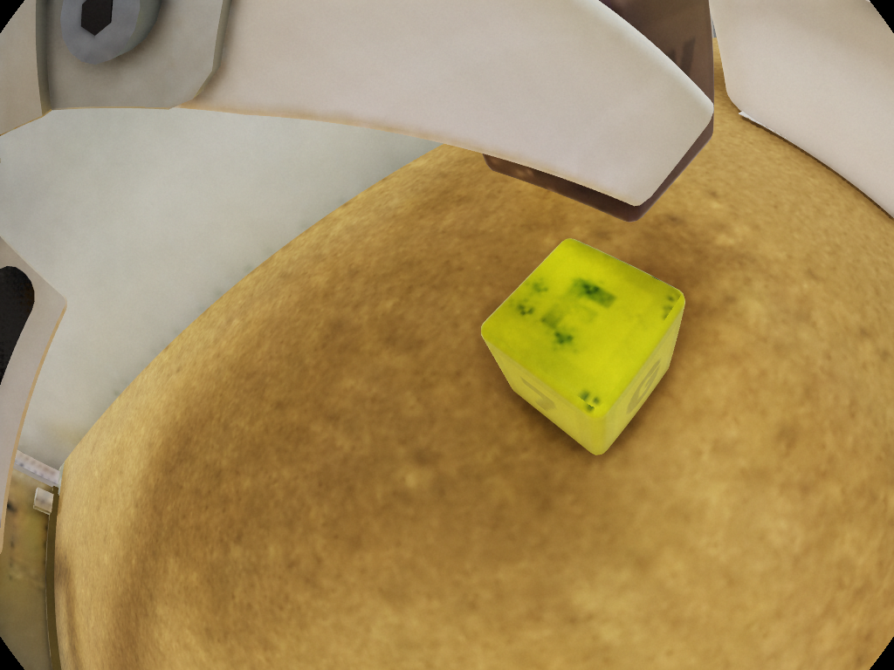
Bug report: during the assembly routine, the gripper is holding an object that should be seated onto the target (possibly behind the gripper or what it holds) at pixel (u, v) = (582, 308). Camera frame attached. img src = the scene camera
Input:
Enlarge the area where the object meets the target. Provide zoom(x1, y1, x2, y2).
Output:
zoom(320, 10, 800, 490)
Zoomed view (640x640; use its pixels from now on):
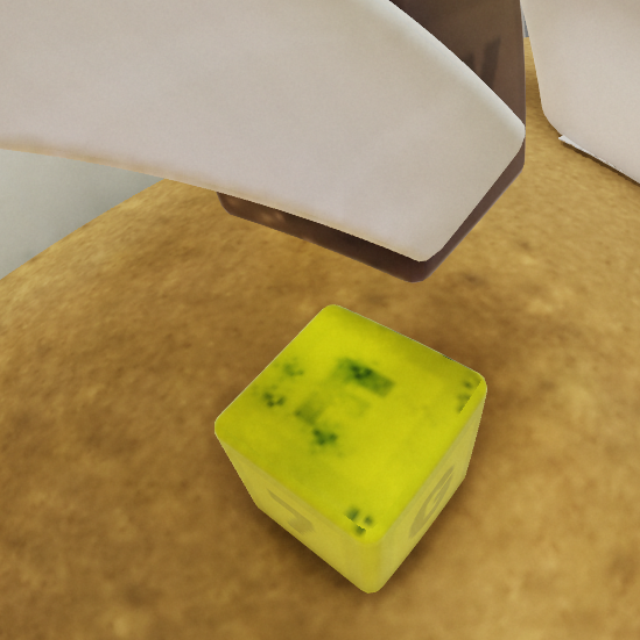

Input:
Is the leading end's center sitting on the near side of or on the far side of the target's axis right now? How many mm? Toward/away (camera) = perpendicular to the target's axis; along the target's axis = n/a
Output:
21 mm to the far side

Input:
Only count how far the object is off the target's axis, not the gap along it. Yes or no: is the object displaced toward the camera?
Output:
No

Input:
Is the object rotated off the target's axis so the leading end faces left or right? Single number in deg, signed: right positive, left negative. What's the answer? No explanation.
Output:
0

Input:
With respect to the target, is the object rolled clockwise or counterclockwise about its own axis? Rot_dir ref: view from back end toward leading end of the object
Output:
Clockwise

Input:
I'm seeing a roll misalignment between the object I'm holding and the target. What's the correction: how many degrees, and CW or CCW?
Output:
2° CCW

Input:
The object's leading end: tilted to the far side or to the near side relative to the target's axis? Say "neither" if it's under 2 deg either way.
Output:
neither
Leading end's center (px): (378, 188)
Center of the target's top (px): (349, 397)
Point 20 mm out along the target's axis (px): (335, 312)
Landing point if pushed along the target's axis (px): (391, 306)
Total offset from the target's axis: 22 mm
